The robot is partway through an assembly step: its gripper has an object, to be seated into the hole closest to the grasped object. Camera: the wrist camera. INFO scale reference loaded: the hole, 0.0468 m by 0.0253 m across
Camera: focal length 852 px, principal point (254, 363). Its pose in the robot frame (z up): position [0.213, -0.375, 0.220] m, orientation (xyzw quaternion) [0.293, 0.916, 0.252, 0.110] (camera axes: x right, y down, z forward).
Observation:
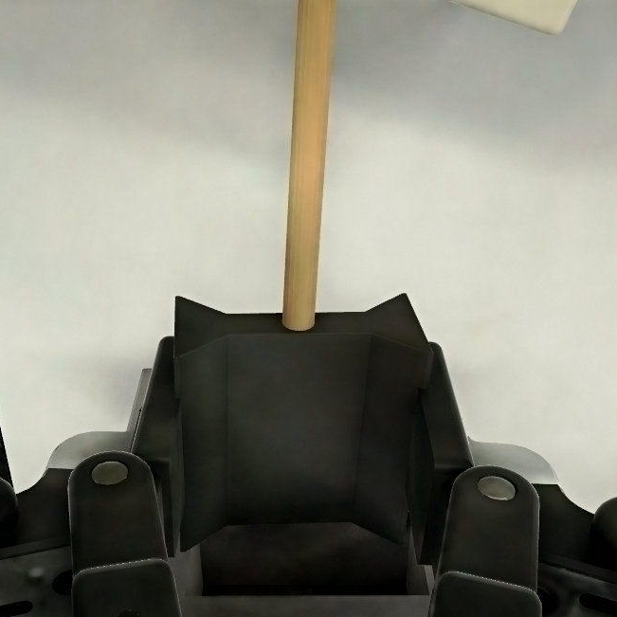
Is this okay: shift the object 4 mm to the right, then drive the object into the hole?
No. Swing the object's back end 3 degrees to the left, pivoting on its leading end. Twist it 5 degrees clockwise, as seen from its back end. Then make that move, and slide it straight in.
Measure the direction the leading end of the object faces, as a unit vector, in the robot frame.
[0.61, 0.79, -0.02]
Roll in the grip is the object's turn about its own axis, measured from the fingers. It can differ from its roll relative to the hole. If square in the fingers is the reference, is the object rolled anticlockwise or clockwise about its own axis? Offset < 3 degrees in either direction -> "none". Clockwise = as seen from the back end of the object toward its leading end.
Anticlockwise
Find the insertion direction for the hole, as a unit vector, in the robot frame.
[0.57, 0.82, 0.00]
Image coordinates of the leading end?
(287, 512)
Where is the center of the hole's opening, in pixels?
(305, 548)
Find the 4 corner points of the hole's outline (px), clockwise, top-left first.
(196, 507), (412, 506), (429, 595), (184, 595)
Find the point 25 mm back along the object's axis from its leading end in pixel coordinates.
(293, 411)
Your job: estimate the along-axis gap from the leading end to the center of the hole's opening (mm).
10 mm
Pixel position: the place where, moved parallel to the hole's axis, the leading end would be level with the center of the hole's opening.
(287, 548)
